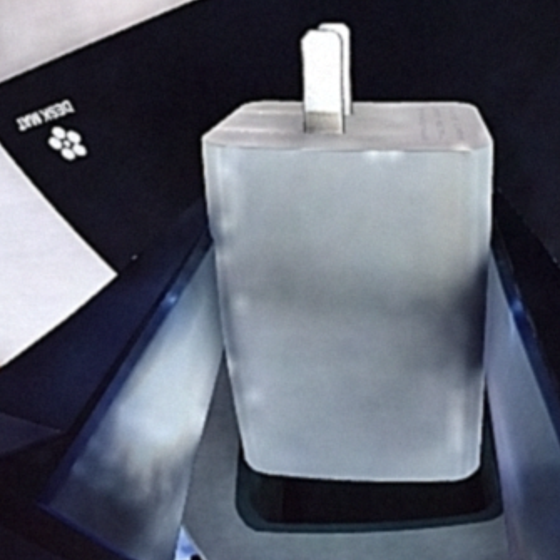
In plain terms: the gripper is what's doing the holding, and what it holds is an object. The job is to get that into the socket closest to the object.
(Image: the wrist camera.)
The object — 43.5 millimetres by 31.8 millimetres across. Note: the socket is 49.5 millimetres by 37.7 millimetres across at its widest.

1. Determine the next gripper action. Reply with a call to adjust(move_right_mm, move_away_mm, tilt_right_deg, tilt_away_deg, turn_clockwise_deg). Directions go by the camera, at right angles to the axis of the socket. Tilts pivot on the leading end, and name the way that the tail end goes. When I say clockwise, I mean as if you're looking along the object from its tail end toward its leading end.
adjust(0.3, -0.3, -8, -24, -4)
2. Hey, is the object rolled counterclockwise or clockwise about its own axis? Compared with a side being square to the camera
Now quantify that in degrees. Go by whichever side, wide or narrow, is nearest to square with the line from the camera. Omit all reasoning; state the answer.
6 degrees clockwise
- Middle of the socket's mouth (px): (370, 441)
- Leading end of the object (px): (365, 429)
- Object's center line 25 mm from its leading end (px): (360, 334)
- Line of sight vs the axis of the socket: 22 degrees
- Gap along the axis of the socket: 7.0 mm
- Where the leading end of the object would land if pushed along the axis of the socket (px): (368, 441)
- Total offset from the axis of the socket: 0.4 mm
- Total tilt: 25 degrees
